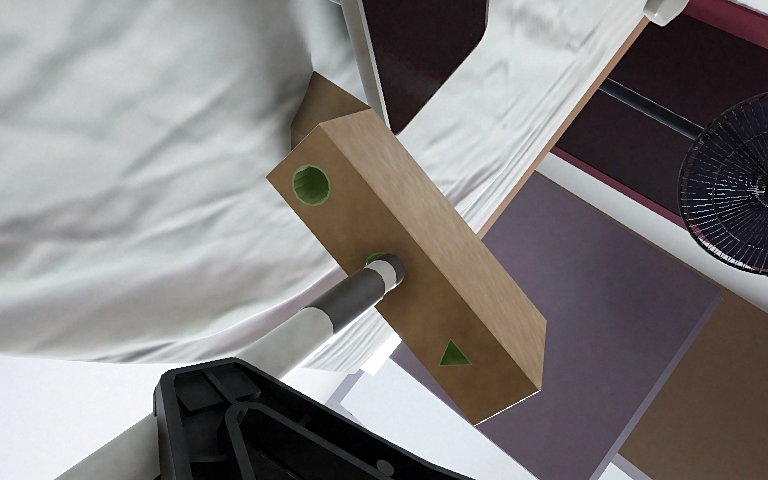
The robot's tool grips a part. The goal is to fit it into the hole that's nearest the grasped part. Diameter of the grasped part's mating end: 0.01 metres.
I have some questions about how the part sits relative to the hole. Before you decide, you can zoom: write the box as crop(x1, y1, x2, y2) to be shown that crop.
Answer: crop(330, 220, 440, 330)
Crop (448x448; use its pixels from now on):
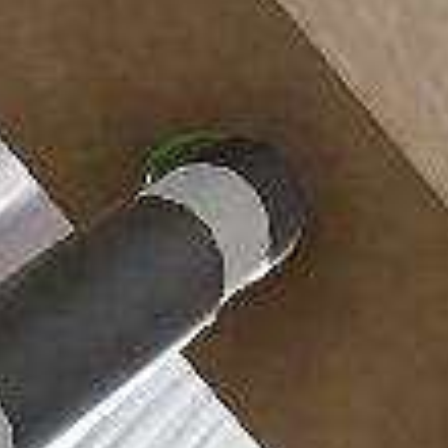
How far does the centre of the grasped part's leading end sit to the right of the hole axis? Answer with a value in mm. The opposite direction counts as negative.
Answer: 3
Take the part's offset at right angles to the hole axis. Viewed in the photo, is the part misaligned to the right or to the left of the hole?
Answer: Right
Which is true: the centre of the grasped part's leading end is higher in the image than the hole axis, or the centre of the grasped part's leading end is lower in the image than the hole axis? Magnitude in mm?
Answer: 2 mm higher
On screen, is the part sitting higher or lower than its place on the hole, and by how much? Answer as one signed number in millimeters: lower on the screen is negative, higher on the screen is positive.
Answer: +2 mm
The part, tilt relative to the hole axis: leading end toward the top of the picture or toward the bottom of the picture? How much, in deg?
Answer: 4.8° down
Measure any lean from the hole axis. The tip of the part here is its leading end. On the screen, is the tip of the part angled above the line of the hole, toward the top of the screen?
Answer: No
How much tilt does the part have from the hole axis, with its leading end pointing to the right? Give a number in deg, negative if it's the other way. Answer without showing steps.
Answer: 3.4
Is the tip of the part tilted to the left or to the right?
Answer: The tip is tilted to the right.
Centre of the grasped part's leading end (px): [244, 199]
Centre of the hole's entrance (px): [216, 210]
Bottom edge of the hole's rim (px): [216, 282]
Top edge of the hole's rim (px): [216, 137]
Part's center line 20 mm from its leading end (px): [135, 283]
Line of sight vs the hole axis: 27.9°
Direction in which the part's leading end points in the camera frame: [0.35, -0.22, 0.91]
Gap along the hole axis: 3 mm
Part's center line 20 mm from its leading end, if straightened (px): [152, 310]
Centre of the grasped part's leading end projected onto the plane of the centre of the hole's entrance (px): [255, 185]
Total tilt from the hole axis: 5.9°
